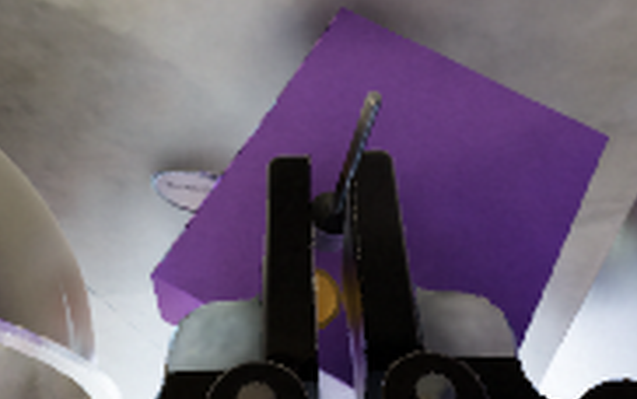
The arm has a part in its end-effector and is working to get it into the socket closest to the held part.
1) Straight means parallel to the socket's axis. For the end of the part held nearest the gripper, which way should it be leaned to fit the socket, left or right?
left
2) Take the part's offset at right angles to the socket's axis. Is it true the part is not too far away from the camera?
No
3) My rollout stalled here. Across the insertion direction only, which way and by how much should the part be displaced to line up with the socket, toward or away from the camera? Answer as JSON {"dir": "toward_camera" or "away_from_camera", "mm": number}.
{"dir": "toward_camera", "mm": 5.1}
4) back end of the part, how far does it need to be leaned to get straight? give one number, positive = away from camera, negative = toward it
-2°
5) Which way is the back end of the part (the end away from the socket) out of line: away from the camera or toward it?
Away from the camera
